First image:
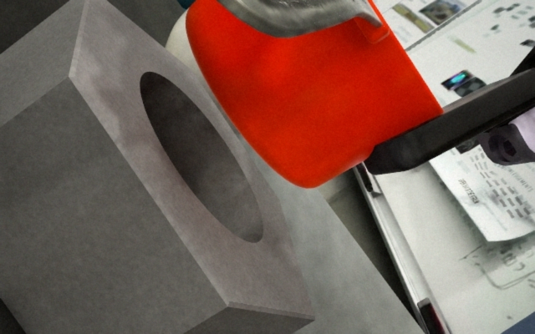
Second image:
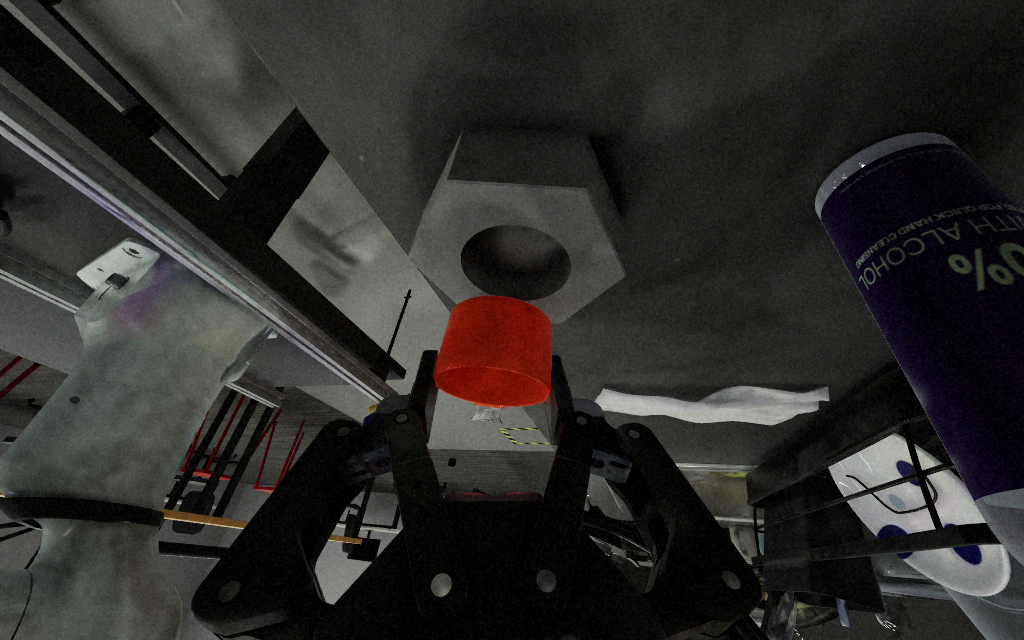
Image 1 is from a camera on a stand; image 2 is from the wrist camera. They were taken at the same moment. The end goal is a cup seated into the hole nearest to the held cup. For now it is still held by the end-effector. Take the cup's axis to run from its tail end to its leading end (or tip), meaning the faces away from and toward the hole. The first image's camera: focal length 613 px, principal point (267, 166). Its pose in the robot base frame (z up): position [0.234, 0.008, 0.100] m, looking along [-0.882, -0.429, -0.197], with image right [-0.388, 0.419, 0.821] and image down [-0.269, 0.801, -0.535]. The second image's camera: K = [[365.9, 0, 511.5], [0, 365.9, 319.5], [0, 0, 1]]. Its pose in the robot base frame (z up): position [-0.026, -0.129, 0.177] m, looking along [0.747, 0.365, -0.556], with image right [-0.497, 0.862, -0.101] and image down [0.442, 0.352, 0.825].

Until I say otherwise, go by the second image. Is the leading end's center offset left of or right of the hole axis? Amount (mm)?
Left, 3.2 mm
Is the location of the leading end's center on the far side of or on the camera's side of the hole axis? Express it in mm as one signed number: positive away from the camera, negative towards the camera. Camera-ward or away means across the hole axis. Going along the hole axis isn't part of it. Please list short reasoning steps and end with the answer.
The second image: leading end at (501, 321), hole at (515, 267)
The first image: leading end at (250, 101), hole at (206, 155)
Let g be the gap along the axis, d the offset away from the second image's camera, and s the offset to the right in the second image
s ≈ -3.2 mm
In the second image it looks 27.1 mm out along the axis: 0.74 g + 0.67 d + 0.01 s = 27.1
In the first image it looks 15.7 mm out along the axis: 0.96 g - 0.27 d - 0.03 s = 15.7
Solving: g = 21.1 mm, d = 17.2 mm
=> 17.2
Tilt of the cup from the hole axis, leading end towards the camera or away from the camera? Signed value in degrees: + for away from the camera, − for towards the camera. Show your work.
If it were straight, the cup would be seen about 57° from end-on
It's seen about 61° from end-on
Its tail end leans 61 - 57 = 4° away from the camera, so its leading end points towards the camera
=> -4
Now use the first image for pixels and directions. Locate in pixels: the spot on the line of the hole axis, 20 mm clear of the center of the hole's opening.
(267, 114)
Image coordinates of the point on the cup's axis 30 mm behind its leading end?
(358, 26)
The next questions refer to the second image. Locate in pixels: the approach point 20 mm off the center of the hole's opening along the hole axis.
(511, 300)
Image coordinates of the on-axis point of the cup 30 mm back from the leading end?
(493, 378)
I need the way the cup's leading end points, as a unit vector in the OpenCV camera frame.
[0.11, -0.87, 0.49]
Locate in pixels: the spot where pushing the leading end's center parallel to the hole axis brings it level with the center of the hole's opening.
(506, 288)
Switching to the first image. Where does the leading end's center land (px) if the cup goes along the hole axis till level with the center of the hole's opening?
(179, 149)
